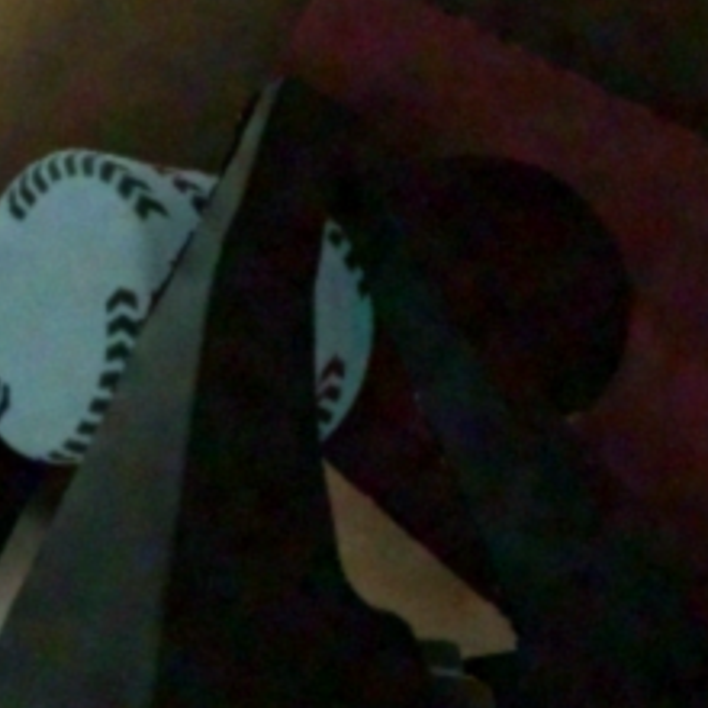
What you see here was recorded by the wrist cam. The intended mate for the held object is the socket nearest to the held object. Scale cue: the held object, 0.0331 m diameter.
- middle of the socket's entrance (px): (463,303)
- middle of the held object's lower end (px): (265,328)
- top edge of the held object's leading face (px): (255,202)
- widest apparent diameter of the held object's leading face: 263 px
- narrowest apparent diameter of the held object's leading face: 202 px
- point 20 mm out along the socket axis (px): (392,318)
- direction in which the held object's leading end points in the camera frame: [0.73, 0.11, 0.67]
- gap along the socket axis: 7.0 mm
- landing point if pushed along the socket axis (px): (293,323)
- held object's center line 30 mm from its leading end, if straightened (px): (104,357)
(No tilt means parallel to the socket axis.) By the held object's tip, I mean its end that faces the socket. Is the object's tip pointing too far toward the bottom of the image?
Yes
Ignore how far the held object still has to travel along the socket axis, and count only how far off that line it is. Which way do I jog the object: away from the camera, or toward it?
toward
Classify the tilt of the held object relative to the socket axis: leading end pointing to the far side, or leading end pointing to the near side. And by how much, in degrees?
near side, 8°
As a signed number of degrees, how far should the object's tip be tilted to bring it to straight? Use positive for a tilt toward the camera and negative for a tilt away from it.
-8°
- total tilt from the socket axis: 13°
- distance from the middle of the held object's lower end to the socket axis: 22.4 mm
